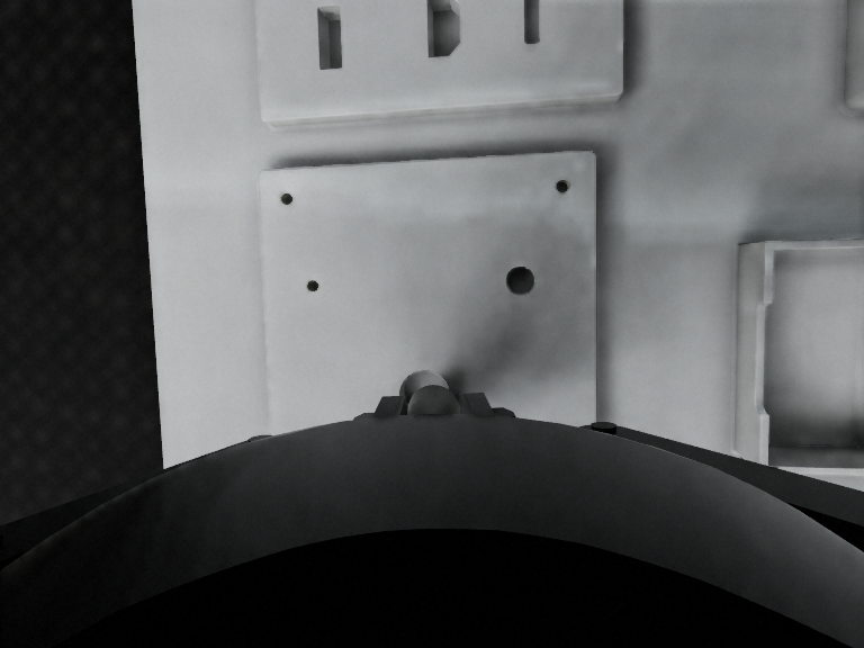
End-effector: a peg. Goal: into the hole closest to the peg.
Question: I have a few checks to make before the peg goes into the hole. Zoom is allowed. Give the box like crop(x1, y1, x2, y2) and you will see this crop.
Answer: crop(360, 340, 510, 490)
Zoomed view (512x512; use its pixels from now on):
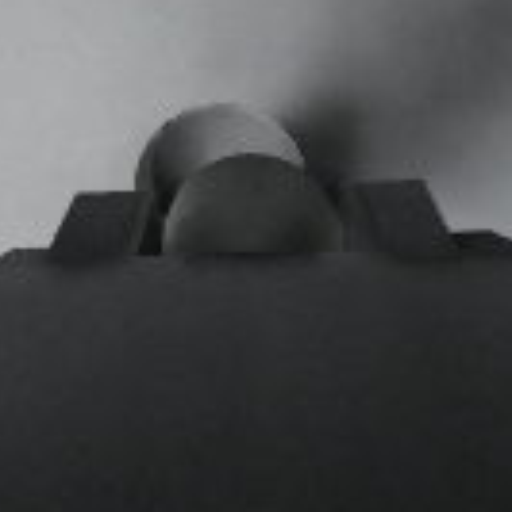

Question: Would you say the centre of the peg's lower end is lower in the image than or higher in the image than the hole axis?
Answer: Lower

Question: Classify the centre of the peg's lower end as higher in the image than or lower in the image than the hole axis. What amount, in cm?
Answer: 0.3 cm lower

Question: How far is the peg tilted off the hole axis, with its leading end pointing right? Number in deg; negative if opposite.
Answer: -10
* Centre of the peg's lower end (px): (251, 233)
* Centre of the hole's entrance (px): (221, 191)
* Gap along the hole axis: 0.6 cm
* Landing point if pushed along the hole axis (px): (261, 219)
